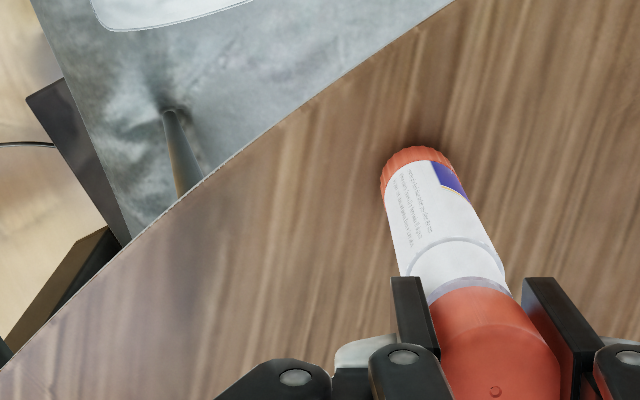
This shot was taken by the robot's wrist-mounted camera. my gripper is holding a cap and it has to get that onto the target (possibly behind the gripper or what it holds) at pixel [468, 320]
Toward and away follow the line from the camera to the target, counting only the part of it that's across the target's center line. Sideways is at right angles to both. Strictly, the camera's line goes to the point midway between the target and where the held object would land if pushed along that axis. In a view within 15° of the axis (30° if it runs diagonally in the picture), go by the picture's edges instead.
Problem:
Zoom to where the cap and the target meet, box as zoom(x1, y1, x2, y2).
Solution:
zoom(390, 210, 580, 400)
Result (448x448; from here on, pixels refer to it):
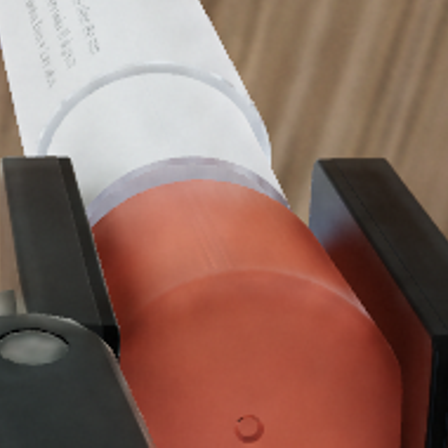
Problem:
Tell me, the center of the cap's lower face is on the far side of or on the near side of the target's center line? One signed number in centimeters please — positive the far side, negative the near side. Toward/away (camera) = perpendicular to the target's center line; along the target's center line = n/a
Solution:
0.29
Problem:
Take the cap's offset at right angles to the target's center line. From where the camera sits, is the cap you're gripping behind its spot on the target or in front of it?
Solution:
Behind
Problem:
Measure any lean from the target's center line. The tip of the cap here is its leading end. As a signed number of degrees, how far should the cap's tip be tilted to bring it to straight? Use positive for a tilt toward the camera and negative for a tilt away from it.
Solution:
+11°
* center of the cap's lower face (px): (197, 312)
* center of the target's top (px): (184, 261)
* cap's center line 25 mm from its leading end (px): (247, 425)
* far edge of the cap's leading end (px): (243, 435)
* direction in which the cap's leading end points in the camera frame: [0.05, -0.17, 0.98]
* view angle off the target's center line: 32 degrees
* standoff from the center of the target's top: 0.47 cm
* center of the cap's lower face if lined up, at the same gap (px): (193, 286)
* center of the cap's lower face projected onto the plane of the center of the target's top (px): (187, 286)
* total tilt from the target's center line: 11 degrees
